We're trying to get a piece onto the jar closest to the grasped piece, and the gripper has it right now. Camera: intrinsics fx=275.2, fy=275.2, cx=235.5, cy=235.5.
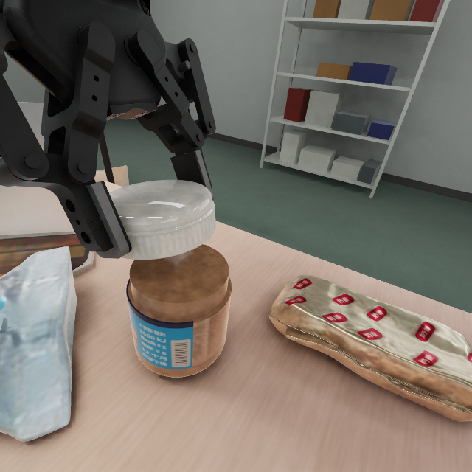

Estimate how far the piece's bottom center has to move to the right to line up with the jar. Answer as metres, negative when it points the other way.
0.011
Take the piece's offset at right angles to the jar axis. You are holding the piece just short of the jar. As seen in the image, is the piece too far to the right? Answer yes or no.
No
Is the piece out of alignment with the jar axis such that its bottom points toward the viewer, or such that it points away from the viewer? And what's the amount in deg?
toward, 5 degrees
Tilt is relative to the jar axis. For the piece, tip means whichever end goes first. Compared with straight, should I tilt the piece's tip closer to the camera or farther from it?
Farther from the camera.
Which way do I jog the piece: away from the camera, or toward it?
toward
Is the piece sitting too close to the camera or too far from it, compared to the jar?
Too far
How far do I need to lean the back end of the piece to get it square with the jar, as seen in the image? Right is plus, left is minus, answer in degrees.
7°
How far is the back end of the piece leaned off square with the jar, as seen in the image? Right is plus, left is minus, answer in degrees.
-7°
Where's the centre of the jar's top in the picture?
(180, 267)
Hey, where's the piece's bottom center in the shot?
(161, 230)
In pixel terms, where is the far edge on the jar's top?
(178, 240)
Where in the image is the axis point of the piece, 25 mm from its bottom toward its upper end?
(154, 193)
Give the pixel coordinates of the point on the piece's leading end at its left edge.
(103, 237)
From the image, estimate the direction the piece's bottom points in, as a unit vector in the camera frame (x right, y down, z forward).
[0.04, 0.88, 0.47]
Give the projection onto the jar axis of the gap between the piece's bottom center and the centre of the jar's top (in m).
0.019 m
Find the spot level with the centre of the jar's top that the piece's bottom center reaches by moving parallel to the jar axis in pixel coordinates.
(162, 254)
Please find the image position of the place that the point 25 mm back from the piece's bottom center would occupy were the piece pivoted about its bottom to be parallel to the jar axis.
(159, 194)
